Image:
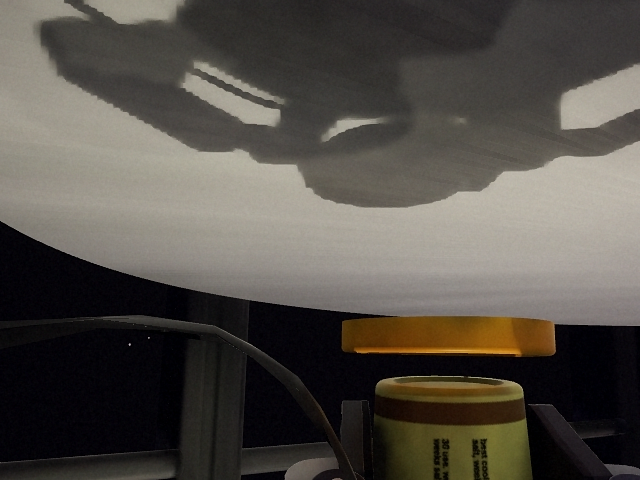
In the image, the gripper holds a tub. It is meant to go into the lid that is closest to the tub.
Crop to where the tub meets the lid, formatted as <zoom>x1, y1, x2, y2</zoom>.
<zoom>260, 160, 580, 480</zoom>
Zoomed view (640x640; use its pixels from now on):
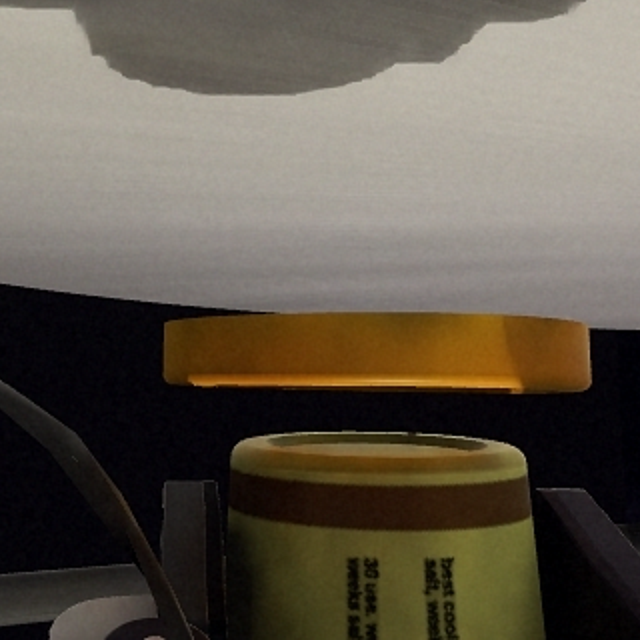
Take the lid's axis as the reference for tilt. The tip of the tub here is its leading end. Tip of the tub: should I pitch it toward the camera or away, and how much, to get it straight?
Away, 4°
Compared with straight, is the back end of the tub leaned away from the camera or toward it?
Away from the camera
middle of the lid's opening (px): x=370, y=387
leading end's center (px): x=374, y=442
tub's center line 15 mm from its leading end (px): x=378, y=560
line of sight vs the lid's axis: 89°
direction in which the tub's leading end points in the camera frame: [0.00, -0.99, 0.14]
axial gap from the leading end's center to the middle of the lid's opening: 6.9 mm
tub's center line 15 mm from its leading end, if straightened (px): x=376, y=561
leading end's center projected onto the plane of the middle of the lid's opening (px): x=373, y=388
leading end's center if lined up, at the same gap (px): x=371, y=444
